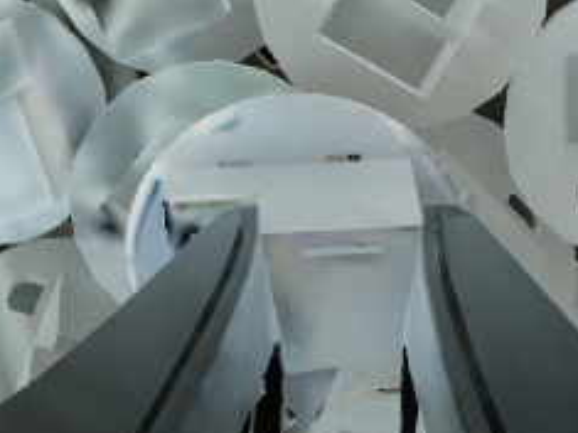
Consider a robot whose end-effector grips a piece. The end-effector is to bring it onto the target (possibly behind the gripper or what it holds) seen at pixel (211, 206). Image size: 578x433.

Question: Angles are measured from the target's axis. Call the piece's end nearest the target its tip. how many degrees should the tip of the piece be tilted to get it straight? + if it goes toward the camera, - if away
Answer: -9.7°
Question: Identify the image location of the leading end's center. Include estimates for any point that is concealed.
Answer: (296, 247)
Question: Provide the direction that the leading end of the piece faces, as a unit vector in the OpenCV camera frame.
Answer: [-0.03, -0.35, 0.94]
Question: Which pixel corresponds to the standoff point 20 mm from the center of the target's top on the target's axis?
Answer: (196, 266)
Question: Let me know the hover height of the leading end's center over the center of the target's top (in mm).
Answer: 14.2
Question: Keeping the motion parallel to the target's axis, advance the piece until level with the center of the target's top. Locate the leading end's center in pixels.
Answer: (294, 206)
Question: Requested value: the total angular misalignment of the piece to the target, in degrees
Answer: 9.7
